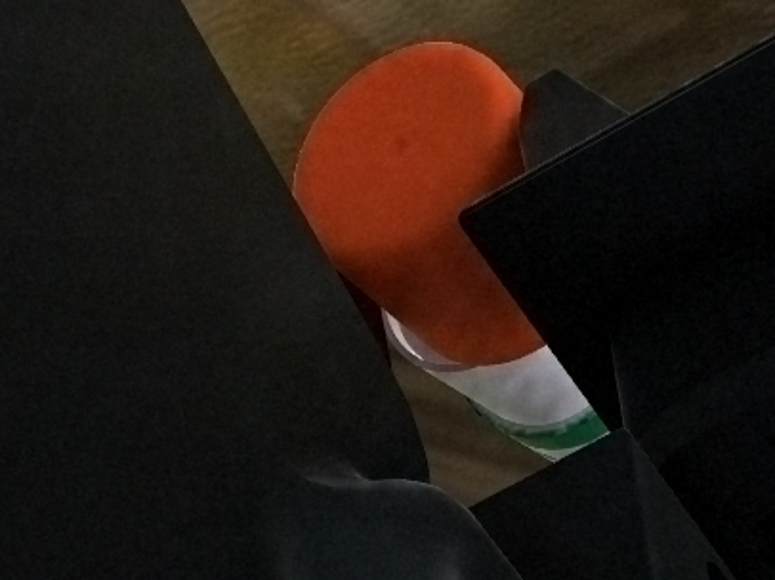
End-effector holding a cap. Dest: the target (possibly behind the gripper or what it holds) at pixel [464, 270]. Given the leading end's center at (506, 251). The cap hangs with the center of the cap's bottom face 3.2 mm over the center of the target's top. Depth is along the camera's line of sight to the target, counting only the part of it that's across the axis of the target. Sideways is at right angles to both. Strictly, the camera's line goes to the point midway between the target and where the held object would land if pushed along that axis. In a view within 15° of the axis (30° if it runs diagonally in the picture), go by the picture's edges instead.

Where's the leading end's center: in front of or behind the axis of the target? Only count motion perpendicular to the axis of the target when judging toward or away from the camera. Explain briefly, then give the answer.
Leading end at (506, 251), target at (464, 270)
Gap along the axis ≈ 3.2 mm
Pushed straight on, it lands at (521, 262)
Its miss has a component of 42.0 px toward the viewer
Scale that way ≈ 7.28 px/mm
Offset = 42.0 / 7.28 = 5.8 mm
Final answer: in front
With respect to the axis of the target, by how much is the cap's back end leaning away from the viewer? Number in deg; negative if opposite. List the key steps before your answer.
Leading end at (506, 251)
20 mm back along its center line: (411, 161)
If it were straight, that would be at (407, 177)
The difference has a component of 6.8 px away from the viewer
At about 7.52 px/mm, that's 6.8 / 7.52 = 0.9 mm
Its back end leans asin(0.9 / 20) = 3° that way, so its leading end points toward the viewer
Final answer: +3
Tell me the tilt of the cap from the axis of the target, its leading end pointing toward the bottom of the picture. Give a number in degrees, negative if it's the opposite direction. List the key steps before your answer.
Leading end at (506, 251)
20 mm back along its center line: (411, 161)
If it were straight, that would be at (407, 177)
The difference has a component of 15.4 px toward the top of the picture
At about 10.19 px/mm, that's 15.4 / 10.19 = 1.5 mm
Its back end leans asin(1.5 / 20) = 4° that way, so its leading end points toward the bottom of the picture
Final answer: +4
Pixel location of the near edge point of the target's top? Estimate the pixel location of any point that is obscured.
(533, 322)
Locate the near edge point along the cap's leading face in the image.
(587, 308)
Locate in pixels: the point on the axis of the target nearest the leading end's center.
(450, 260)
